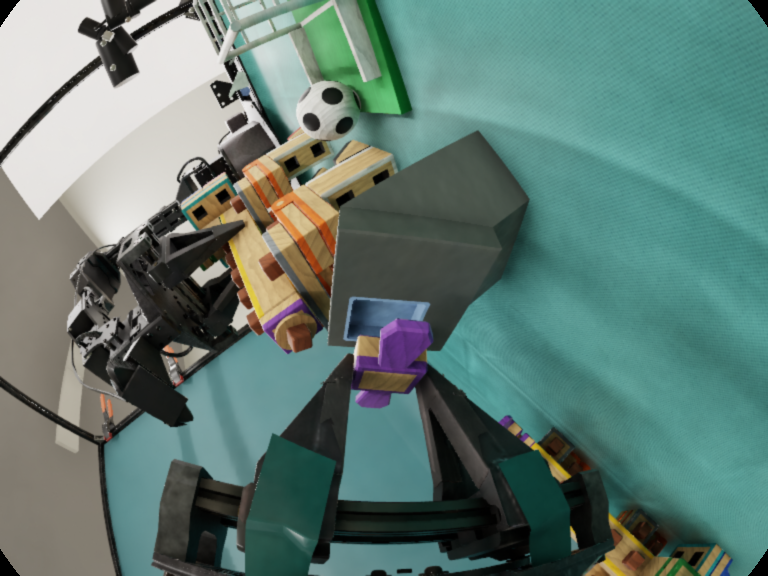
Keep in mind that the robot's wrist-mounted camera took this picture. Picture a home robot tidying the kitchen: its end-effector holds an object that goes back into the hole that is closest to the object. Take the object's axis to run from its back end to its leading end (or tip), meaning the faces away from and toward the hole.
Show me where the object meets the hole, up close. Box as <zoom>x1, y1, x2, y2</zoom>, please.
<zoom>320, 270, 460, 410</zoom>
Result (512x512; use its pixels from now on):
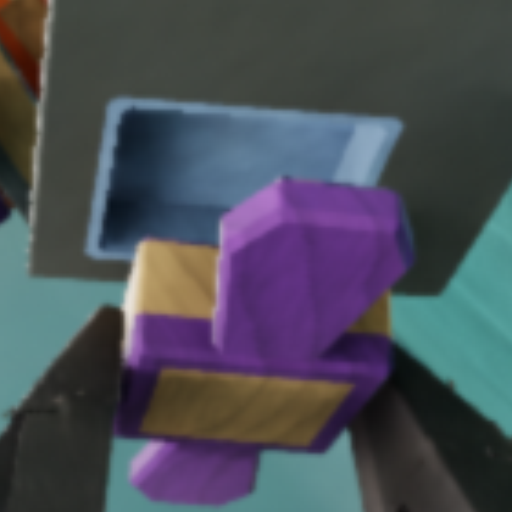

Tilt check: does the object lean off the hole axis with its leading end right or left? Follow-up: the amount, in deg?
4° right

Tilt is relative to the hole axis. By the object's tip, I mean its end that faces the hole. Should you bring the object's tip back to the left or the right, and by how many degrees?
The left, 4°

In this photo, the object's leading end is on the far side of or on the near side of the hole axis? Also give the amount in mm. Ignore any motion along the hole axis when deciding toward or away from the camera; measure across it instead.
6.4 mm to the far side

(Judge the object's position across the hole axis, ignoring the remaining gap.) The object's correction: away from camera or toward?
Toward the camera.
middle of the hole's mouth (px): (233,194)
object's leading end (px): (242,300)
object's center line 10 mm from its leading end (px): (241,369)
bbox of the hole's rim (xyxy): [97, 106, 389, 264]
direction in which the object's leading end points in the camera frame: [0.02, -0.79, 0.61]
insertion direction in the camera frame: [-0.05, -0.76, 0.65]
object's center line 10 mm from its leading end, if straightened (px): (246,367)
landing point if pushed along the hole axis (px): (237,219)
